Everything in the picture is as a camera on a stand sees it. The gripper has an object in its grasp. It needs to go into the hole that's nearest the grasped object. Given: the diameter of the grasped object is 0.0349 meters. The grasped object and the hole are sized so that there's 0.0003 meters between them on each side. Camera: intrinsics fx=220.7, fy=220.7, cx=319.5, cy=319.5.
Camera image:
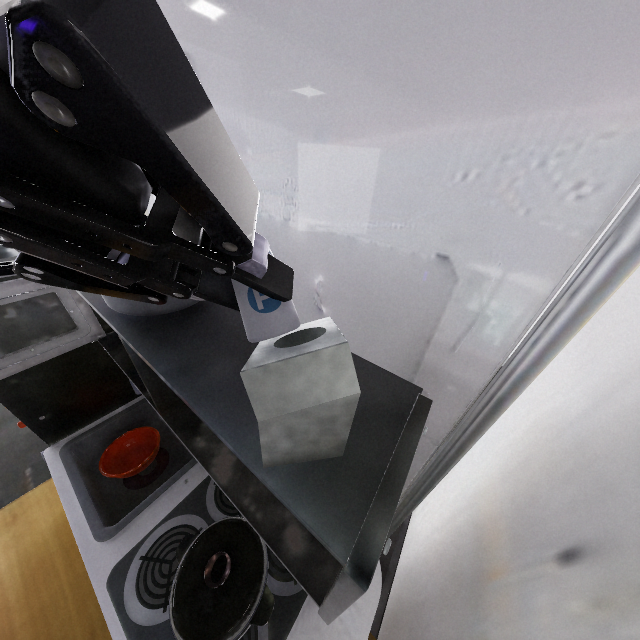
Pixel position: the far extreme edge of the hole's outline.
(297, 331)
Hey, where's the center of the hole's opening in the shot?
(300, 336)
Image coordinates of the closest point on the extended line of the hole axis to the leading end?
(297, 328)
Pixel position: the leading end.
(276, 334)
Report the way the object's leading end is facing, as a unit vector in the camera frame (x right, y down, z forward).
[0.30, 0.95, 0.09]
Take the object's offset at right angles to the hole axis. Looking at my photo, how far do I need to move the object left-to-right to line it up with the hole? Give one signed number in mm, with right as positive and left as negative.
+14 mm
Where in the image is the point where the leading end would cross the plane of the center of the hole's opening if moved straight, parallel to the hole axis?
(278, 342)
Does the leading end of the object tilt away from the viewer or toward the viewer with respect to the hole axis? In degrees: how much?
7° toward
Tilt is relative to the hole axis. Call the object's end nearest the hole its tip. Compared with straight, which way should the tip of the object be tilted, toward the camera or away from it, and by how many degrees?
Away from the camera, 7°
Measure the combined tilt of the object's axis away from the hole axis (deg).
7
